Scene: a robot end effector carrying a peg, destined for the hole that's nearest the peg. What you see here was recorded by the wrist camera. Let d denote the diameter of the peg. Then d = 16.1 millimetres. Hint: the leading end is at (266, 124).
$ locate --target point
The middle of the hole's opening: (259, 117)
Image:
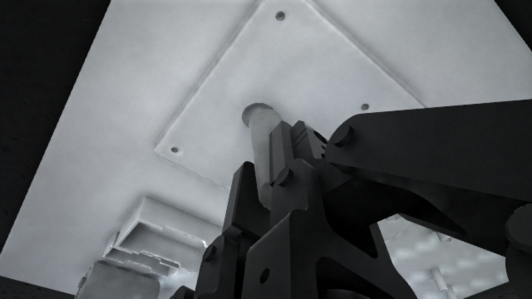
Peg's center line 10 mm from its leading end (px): (268, 135)
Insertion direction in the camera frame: [-0.01, -0.66, 0.75]
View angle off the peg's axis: 29°
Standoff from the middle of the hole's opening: 1.28 cm
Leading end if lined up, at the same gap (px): (258, 133)
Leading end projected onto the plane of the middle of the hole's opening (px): (265, 108)
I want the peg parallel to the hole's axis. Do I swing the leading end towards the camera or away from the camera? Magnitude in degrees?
Towards, 8°
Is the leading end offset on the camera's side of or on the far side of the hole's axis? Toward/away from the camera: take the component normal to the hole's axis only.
Camera's side
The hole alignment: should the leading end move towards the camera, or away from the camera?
Away
